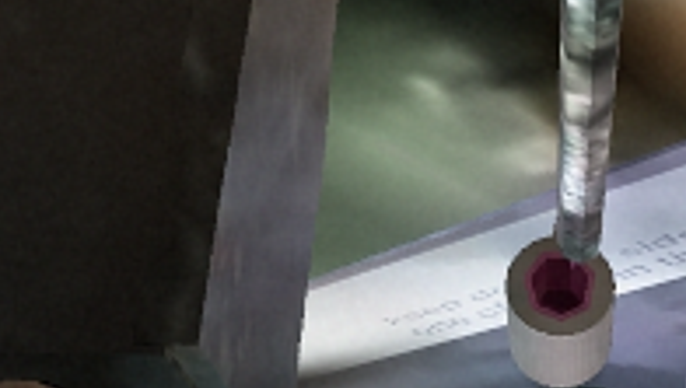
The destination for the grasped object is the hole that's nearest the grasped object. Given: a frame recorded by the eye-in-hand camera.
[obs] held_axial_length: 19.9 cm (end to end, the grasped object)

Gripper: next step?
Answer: Shift the grasped object 3 mm left and 2 mm closer to the camera. Then guide it straight in.
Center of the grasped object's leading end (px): (579, 243)
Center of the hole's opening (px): (560, 284)
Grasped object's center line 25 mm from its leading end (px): (583, 158)
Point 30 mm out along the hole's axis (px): (560, 192)
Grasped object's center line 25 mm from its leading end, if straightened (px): (581, 160)
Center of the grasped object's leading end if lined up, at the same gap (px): (560, 253)
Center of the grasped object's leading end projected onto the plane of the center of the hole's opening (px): (578, 274)
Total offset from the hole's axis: 3 mm
